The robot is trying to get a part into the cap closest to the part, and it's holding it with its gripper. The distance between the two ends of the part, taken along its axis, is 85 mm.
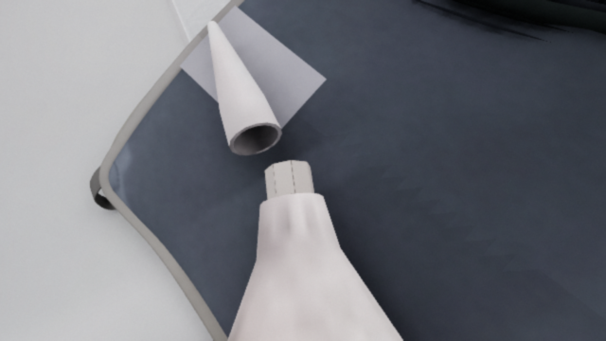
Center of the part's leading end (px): [287, 168]
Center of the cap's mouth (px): [256, 140]
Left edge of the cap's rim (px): [234, 148]
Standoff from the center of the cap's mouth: 0.014 m
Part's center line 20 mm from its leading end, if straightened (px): [318, 241]
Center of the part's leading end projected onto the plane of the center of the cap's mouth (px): [270, 126]
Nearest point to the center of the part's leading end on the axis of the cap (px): [272, 181]
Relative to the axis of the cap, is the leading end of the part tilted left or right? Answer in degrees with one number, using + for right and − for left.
+14
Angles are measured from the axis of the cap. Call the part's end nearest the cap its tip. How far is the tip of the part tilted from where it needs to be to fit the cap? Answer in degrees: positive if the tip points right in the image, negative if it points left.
+14°
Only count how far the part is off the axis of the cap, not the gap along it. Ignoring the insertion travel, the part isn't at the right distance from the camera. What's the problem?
It's too close to the camera.
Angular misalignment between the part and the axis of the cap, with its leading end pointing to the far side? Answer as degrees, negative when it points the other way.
-4
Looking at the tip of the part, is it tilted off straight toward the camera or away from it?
Toward
